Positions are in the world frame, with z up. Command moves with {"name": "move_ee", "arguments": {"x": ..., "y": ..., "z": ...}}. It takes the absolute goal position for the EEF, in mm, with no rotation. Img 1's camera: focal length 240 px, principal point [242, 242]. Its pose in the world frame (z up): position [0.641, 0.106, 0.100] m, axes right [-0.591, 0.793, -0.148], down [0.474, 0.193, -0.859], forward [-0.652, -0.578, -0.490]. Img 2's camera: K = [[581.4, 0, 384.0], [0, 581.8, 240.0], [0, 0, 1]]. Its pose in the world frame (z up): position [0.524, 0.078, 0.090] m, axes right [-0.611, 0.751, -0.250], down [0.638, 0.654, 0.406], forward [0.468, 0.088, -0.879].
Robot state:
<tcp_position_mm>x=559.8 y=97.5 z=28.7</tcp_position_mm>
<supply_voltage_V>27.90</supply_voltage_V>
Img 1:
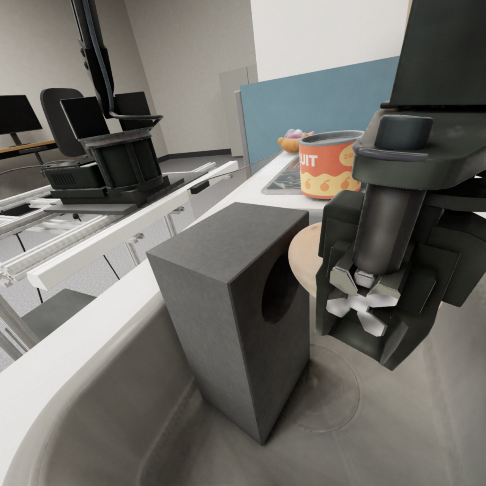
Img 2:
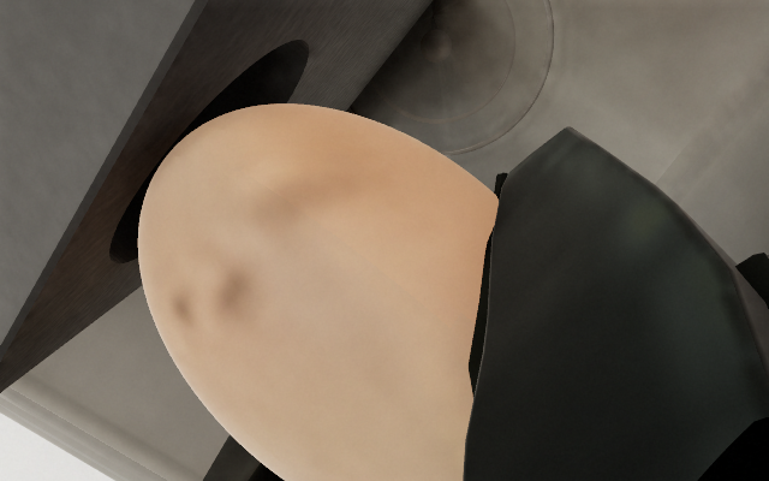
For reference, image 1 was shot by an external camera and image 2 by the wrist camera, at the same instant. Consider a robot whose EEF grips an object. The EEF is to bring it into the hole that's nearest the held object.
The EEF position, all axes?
x=559.8 y=97.5 z=28.7
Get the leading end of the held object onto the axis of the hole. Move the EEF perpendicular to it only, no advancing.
{"name": "move_ee", "arguments": {"x": 568.9, "y": 97.5, "z": 10.6}}
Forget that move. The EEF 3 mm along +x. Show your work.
Now at x=559.8 y=97.5 z=28.7
Move by x=3.0 y=0.0 z=0.0
x: 559.8 + 3.0 = 562.8
y: 97.5 + 0.0 = 97.5
z: 28.7 + 0.0 = 28.7
Final answer: {"name": "move_ee", "arguments": {"x": 562.8, "y": 97.5, "z": 28.7}}
